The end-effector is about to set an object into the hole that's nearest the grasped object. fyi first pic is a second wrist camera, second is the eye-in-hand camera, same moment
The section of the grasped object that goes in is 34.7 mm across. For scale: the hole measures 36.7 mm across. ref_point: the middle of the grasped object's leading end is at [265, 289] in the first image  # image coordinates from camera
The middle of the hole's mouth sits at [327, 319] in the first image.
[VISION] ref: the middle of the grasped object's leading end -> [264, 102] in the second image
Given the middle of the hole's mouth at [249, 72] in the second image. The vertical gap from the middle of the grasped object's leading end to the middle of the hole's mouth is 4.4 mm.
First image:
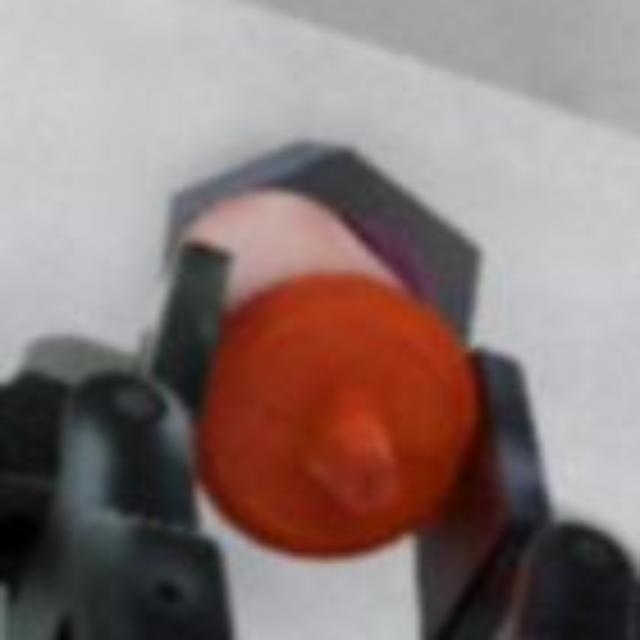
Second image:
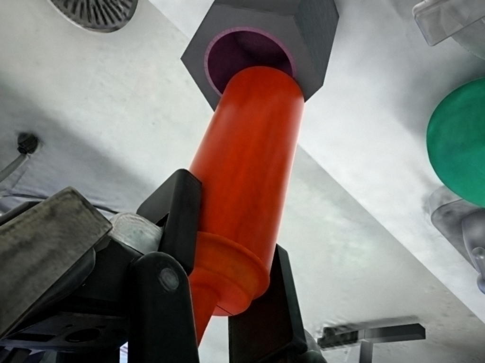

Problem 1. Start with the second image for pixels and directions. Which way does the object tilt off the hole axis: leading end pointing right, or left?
left
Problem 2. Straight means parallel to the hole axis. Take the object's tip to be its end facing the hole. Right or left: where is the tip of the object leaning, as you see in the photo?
left
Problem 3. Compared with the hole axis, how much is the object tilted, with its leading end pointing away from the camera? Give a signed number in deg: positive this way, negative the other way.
3
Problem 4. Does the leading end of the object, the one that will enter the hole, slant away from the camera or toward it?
away
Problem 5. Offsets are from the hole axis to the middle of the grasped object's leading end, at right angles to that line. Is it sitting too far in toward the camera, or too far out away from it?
Too far out away from it
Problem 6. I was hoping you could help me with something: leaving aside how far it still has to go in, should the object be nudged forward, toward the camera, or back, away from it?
forward
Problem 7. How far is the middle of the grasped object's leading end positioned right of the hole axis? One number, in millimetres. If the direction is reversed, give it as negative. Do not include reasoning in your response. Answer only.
11
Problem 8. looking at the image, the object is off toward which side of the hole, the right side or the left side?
the right side
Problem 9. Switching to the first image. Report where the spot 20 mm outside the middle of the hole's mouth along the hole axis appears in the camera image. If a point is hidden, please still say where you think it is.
[346, 336]
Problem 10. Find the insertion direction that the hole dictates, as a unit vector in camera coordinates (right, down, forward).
[-0.13, -0.06, 0.99]
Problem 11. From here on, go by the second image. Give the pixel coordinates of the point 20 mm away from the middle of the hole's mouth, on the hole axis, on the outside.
[236, 100]
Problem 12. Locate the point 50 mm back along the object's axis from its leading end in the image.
[237, 184]
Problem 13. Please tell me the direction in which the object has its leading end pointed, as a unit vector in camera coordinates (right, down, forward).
[0.22, -0.70, 0.68]
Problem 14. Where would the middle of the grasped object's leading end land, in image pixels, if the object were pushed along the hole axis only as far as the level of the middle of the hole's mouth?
[266, 96]
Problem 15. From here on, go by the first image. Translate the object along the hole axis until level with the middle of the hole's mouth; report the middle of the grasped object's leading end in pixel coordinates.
[263, 286]
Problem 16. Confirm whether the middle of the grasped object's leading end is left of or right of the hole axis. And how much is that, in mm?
left, 12 mm
